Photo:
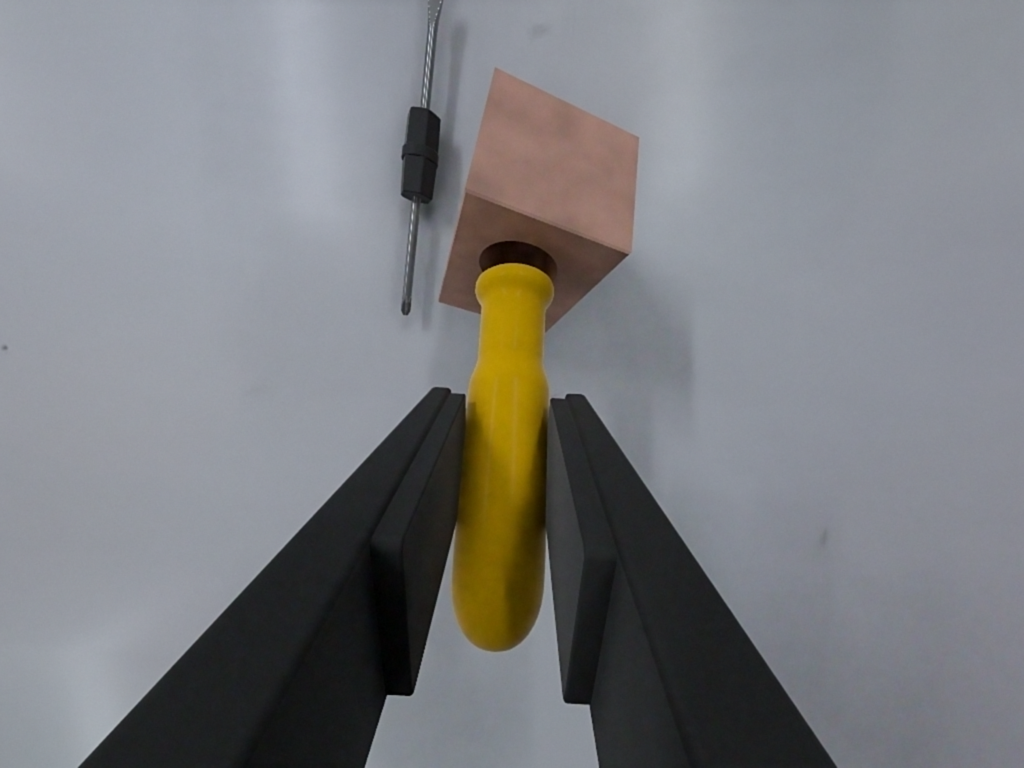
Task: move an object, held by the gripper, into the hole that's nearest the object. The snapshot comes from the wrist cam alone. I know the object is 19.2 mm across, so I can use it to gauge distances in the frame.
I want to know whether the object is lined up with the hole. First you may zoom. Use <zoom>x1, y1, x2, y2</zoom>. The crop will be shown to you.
<zoom>250, 140, 690, 580</zoom>
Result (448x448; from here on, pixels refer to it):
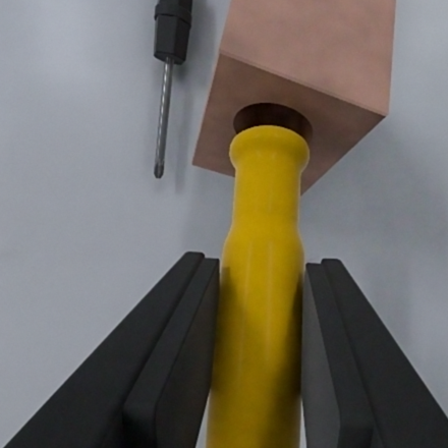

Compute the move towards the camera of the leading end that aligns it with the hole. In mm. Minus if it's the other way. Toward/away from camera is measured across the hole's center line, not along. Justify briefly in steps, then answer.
Leading end at (269, 147), hole at (272, 130)
Gap along the axis ≈ 6.1 mm
Pushed straight in, it lands at (273, 126)
Its miss has a component of 4.3 px nearer to the camera
Scale that way ≈ 2.44 px/mm
Offset = 4.3 / 2.44 = 1.8 mm
Answer: -1.8

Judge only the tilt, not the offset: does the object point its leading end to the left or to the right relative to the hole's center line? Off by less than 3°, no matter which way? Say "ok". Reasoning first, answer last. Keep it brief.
Leading end at (269, 147)
50 mm back along its center line: (257, 362)
If it were straight, that would be at (232, 359)
The difference has a component of 24.9 px to the right
At about 4.94 px/mm, that's 24.9 / 4.94 = 5.0 mm
Its back end leans asin(5.0 / 50) = 6° that way, so its leading end points to the left
Answer: left
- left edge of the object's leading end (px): (230, 143)
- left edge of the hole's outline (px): (233, 123)
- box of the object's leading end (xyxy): [230, 122, 309, 167]
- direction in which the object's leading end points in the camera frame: [0.05, -0.95, 0.30]
